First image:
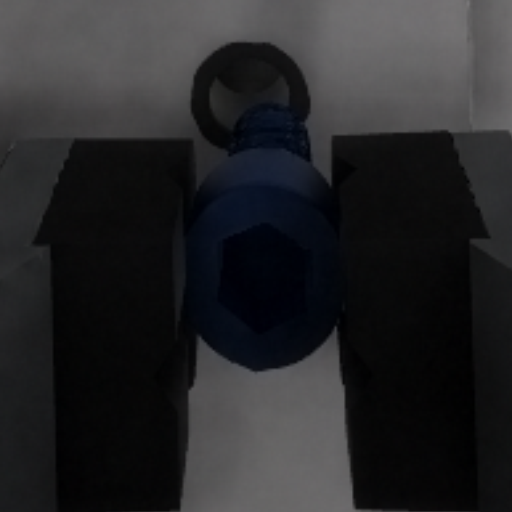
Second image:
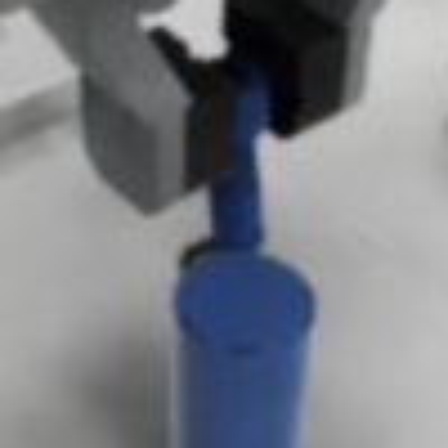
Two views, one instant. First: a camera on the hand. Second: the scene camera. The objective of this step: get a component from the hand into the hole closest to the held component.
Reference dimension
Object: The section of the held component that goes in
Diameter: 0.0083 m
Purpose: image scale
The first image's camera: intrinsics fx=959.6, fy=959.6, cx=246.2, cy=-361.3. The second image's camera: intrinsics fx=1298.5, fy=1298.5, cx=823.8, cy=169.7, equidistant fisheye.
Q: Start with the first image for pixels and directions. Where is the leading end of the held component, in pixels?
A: [270, 142]
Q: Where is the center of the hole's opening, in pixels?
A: [249, 99]
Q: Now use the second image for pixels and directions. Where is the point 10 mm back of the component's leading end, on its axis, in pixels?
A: [232, 186]
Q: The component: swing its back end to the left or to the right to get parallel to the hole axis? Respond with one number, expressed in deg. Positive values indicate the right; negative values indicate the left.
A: +10
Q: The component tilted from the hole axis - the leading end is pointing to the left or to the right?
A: right
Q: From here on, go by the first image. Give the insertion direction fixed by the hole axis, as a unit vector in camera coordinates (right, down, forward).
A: [-0.02, -0.02, 1.00]
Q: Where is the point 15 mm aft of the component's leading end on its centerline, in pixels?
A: [266, 200]
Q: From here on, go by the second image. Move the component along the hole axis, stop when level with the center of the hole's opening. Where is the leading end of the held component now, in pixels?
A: [237, 265]
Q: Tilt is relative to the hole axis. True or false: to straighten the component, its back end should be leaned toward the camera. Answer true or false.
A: true
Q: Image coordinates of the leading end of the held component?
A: [239, 240]
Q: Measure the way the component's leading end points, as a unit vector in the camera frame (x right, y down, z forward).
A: [-0.15, 0.83, 0.53]
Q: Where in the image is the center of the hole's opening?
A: [220, 264]
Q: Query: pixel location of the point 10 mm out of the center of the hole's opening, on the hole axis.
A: [223, 216]
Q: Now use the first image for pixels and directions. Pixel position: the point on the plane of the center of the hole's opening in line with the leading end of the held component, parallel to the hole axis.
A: [268, 115]
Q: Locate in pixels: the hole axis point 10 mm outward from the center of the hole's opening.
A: [251, 149]
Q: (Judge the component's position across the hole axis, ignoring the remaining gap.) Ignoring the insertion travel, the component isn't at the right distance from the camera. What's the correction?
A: Bring it closer to the camera.
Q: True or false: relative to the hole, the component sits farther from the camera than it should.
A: True
